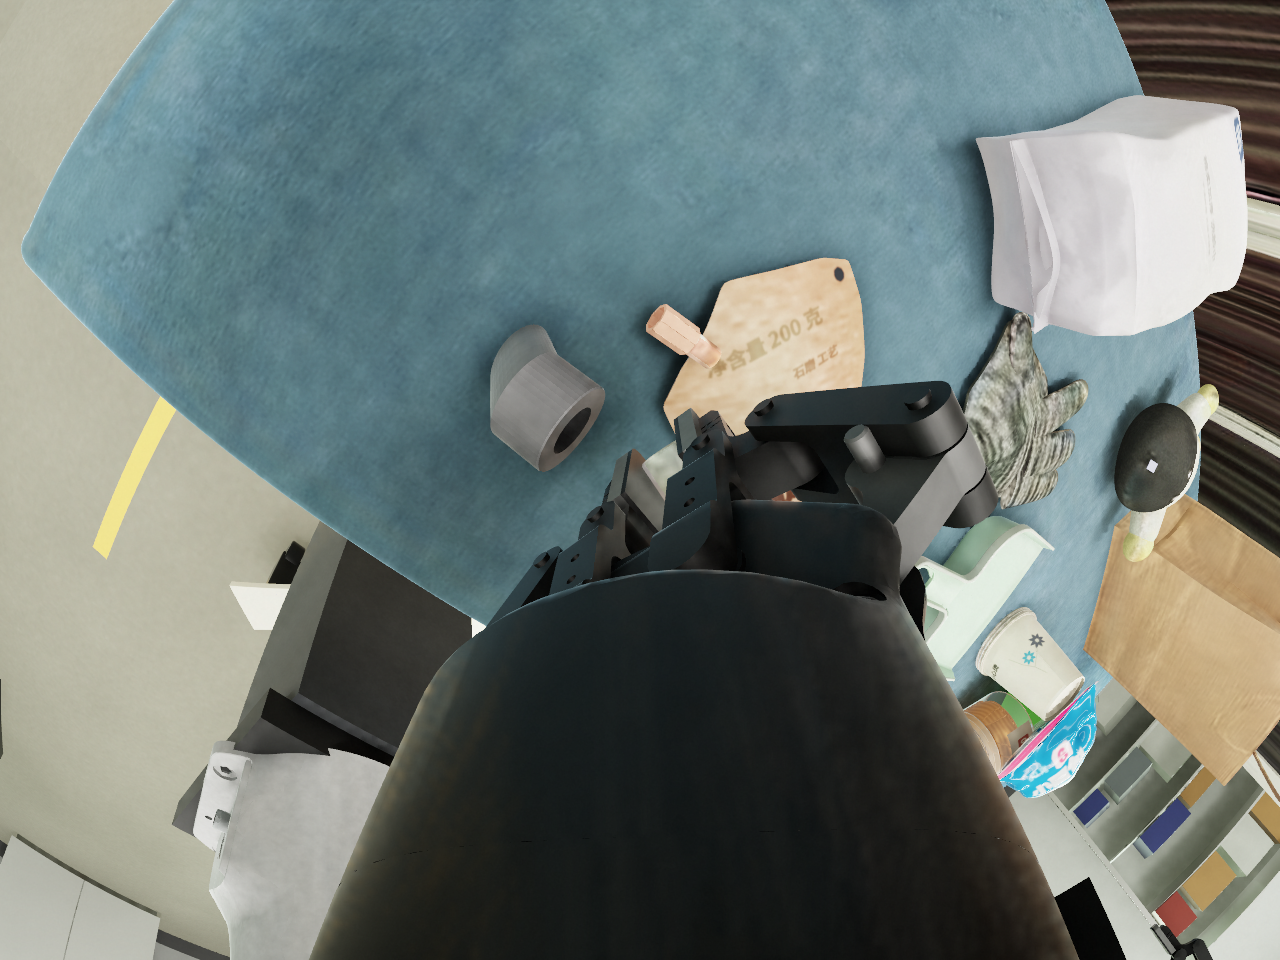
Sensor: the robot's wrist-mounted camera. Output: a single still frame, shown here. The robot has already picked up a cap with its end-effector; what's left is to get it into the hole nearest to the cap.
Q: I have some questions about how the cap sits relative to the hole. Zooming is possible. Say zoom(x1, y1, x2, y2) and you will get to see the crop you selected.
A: zoom(480, 290, 710, 520)
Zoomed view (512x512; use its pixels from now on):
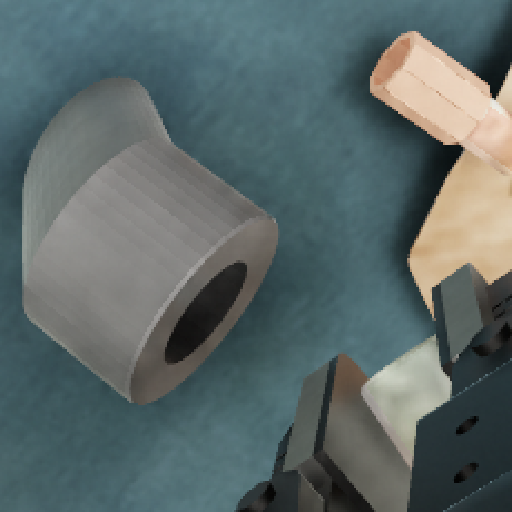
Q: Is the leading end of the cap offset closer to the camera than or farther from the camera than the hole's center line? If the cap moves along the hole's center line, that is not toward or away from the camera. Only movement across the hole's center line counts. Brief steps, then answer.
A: Leading end at (407, 356), hole at (206, 313)
Gap along the axis ≈ 26.1 mm
Pushed straight in, it lands at (268, 251)
Its miss has a component of 11.9 px farther from the camera
Scale that way ≈ 1.88 px/mm
Offset = 11.9 / 1.88 = 6.3 mm
Answer: farther
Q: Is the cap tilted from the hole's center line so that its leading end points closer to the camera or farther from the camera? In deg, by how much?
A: 4 degrees closer
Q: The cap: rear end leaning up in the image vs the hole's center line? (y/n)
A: no
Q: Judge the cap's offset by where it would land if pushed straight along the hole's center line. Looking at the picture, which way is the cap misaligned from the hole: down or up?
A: Up
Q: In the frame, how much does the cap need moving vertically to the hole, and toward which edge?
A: 12.7 mm, toward the bottom edge
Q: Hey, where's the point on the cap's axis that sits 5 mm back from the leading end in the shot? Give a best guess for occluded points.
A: (426, 385)
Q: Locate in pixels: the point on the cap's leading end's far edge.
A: (410, 359)
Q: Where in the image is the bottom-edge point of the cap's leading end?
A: (357, 390)
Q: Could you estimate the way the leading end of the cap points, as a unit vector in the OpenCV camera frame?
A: [-0.55, -0.83, 0.05]
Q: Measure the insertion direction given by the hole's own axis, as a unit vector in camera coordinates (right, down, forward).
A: [-0.78, -0.61, 0.13]
